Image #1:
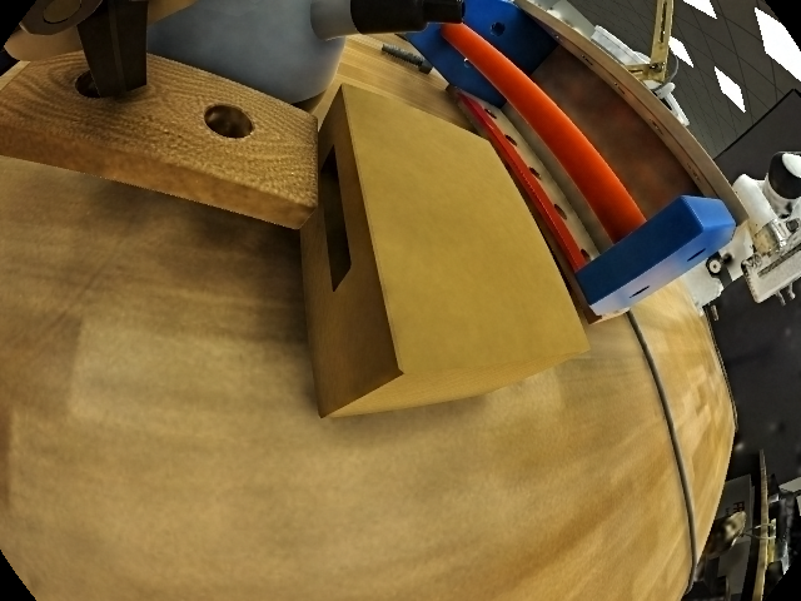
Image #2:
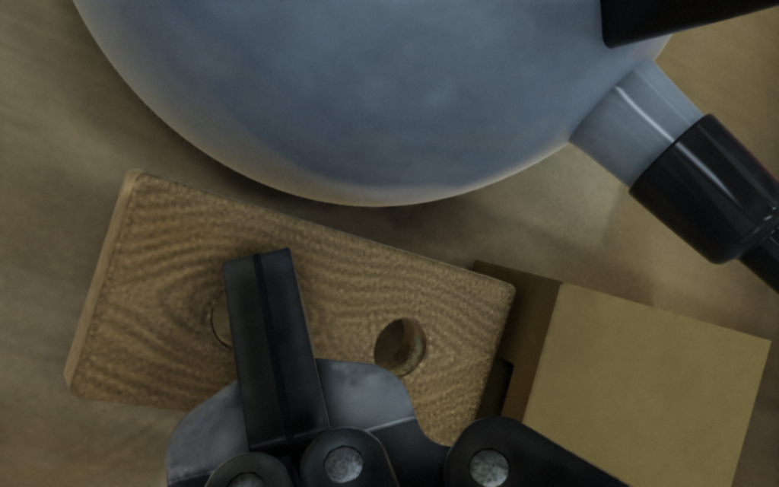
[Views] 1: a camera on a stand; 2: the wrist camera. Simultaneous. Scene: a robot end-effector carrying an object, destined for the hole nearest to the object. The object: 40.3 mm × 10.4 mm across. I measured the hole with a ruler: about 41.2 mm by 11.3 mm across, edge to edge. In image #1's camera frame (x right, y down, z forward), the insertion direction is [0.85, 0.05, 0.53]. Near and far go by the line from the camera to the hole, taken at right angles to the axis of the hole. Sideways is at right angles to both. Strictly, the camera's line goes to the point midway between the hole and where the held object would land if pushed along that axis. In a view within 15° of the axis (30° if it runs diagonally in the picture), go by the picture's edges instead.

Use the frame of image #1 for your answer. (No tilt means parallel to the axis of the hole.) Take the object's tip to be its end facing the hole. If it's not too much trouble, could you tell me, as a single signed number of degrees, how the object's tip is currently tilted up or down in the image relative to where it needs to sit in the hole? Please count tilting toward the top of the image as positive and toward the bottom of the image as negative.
-10°
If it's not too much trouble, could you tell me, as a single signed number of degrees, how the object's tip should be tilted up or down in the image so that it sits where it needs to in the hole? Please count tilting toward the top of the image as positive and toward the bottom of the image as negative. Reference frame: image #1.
+10°
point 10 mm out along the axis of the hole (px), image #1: [293, 202]
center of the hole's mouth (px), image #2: [479, 442]
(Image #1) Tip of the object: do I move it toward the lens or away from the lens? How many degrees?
Toward the lens, 7°
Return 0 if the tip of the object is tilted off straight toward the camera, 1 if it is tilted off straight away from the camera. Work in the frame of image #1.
1
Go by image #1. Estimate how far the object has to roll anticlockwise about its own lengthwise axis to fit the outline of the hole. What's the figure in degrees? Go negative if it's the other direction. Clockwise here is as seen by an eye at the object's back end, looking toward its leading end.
2
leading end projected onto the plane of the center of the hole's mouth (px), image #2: [494, 365]
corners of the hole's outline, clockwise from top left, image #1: [333, 142], [351, 266], [333, 293], [320, 171]
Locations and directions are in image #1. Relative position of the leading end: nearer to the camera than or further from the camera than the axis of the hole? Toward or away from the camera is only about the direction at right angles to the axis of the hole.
further
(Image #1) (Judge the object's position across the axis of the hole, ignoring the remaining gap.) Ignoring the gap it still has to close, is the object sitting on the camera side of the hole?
No
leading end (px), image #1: [309, 167]
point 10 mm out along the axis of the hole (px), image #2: [442, 435]
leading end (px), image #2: [479, 361]
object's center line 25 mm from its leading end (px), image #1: [227, 136]
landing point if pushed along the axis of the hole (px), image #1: [323, 170]
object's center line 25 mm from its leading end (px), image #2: [395, 343]
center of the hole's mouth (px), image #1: [332, 209]
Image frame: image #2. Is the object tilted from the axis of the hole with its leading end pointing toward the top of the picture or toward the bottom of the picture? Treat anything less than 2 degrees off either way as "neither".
neither
